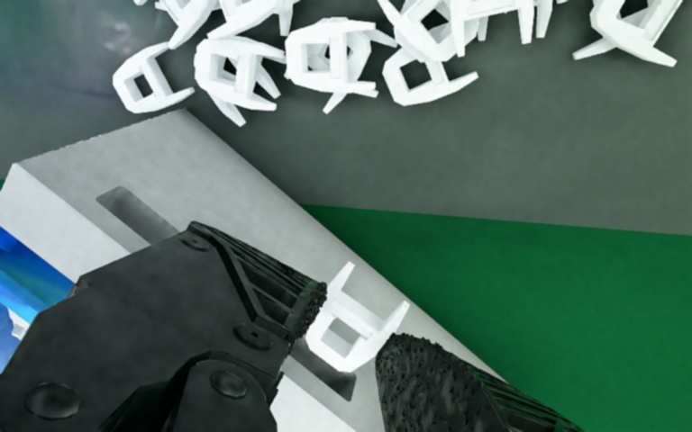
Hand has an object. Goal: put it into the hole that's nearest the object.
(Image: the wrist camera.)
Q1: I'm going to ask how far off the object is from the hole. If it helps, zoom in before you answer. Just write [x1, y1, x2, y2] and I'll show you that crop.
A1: [240, 230, 440, 430]
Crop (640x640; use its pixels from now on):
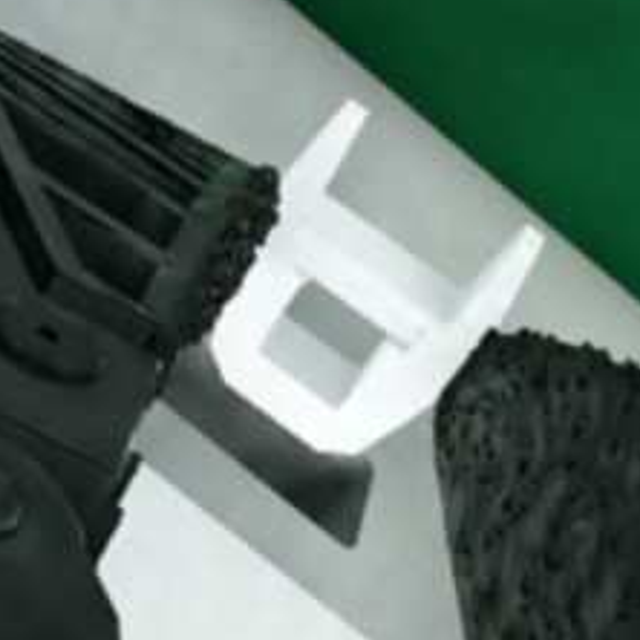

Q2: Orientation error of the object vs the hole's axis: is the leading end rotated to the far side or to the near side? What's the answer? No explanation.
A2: Far side

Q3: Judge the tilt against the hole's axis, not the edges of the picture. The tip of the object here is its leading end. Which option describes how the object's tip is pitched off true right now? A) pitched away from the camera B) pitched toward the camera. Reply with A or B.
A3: A

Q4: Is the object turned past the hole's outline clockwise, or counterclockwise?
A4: clockwise

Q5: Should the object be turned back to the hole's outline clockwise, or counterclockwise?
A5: counterclockwise

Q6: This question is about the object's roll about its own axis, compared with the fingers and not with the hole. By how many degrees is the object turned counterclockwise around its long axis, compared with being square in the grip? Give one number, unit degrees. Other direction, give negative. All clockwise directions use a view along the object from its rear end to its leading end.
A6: -11

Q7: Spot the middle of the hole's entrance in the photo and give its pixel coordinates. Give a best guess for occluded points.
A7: [259, 422]

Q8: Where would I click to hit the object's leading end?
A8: [281, 398]

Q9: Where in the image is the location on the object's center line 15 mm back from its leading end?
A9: [356, 294]

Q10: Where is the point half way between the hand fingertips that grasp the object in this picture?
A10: [372, 270]

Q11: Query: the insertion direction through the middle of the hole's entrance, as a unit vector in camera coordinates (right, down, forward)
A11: [-0.63, 0.65, 0.43]

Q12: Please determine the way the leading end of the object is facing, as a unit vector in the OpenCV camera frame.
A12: [-0.47, 0.77, 0.43]

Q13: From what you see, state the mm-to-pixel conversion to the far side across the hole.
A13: 6.8

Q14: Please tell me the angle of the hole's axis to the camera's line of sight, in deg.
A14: 50

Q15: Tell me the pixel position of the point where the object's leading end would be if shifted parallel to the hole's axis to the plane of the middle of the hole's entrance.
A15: [255, 421]

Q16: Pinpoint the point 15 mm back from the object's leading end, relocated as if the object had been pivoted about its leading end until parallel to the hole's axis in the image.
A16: [381, 313]
